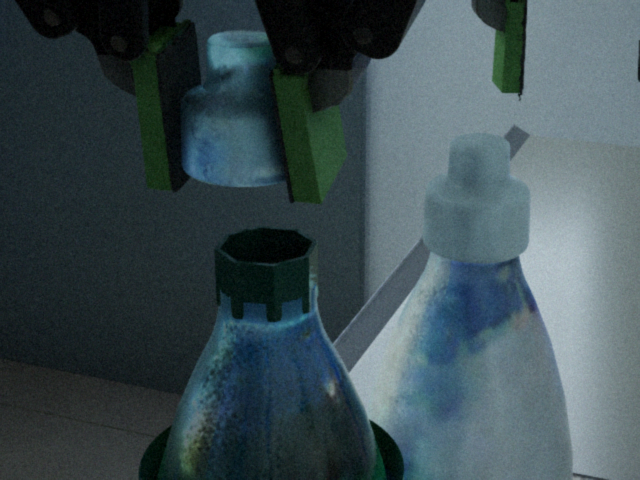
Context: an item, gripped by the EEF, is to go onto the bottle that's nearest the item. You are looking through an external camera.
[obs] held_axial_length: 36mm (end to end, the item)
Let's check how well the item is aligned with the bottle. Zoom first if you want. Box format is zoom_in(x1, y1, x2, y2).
zoom_in(110, 0, 450, 340)
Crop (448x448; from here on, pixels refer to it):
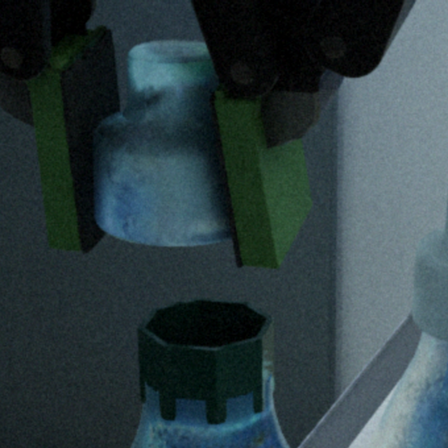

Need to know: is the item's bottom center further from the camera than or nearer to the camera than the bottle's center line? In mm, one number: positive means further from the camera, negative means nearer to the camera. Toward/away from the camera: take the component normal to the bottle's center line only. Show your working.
Bottom at [180, 220], bottle at [206, 323]
Gap along the axis ≈ 25.3 mm
Pushed straight on, it lands at [183, 334]
Its miss has a component of 10.5 px nearer to the camera
Scale that way ≈ 1.86 px/mm
Offset = 10.5 / 1.86 = 5.6 mm
=> -5.6

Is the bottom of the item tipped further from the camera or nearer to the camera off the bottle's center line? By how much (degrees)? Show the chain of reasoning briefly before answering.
If it were straight, the item would be seen about 70° from end-on
It's seen about 71° from end-on
Its tail end leans 71 - 70 = 1° further from the camera, so its bottom points nearer to the camera
=> 1 degree nearer
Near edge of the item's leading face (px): [180, 249]
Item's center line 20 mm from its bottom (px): [177, 126]
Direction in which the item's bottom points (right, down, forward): [0.00, 0.93, 0.37]
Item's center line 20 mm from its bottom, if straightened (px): [177, 126]
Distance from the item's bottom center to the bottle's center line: 7.5 mm
